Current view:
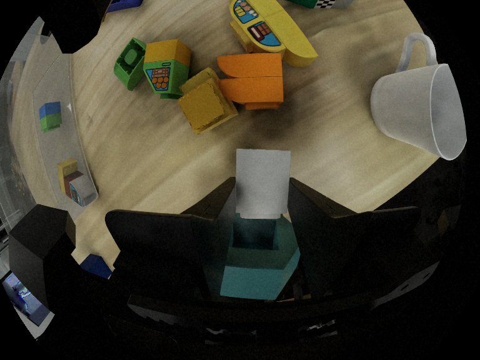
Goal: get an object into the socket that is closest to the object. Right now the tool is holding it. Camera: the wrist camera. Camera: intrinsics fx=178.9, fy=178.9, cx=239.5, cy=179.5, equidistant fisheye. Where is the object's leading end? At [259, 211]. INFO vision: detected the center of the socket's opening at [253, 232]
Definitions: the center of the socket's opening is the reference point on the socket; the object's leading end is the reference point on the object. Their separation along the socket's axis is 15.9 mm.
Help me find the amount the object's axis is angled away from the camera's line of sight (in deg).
69.8

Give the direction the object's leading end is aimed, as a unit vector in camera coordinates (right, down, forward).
[-0.02, 0.98, 0.18]

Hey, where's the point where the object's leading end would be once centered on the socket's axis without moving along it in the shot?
[254, 214]

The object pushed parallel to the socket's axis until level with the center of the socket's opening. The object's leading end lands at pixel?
[257, 229]

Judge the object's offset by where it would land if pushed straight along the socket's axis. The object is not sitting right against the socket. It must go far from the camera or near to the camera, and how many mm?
Near to the camera, by 3.8 mm.

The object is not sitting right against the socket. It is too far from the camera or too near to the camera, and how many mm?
Too far from the camera, by 3.8 mm.

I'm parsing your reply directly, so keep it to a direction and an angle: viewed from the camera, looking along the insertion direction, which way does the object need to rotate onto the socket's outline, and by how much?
clockwise 4.7°

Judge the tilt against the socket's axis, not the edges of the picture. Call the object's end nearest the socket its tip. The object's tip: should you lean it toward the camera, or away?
away

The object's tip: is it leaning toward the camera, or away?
toward

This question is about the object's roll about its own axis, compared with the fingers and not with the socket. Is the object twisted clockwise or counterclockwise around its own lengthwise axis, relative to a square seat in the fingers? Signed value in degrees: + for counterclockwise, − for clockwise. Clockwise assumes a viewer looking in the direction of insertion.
-0.6

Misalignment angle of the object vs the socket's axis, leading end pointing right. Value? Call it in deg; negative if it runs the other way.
0.6

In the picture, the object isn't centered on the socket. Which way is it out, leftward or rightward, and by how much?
Rightward, 3.2 mm

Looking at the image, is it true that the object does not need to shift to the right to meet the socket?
Yes
